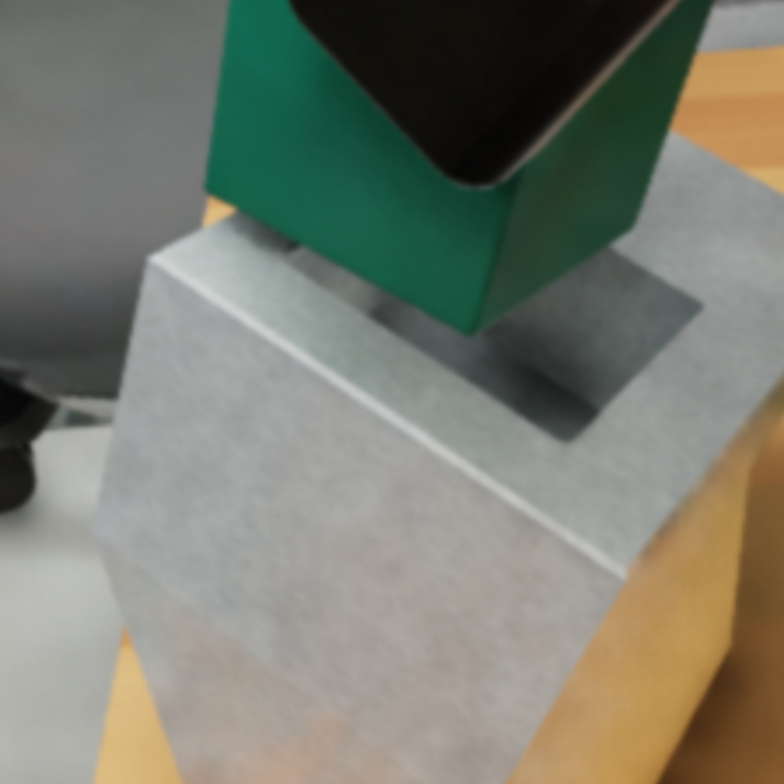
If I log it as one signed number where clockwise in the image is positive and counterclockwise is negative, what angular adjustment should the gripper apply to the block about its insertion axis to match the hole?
-3°
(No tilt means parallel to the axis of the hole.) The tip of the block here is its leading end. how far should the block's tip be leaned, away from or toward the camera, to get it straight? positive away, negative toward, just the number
+3°
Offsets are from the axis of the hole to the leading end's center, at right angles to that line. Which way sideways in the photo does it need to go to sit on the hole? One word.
right
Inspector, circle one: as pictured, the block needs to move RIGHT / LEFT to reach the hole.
Right
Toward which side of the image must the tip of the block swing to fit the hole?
Left
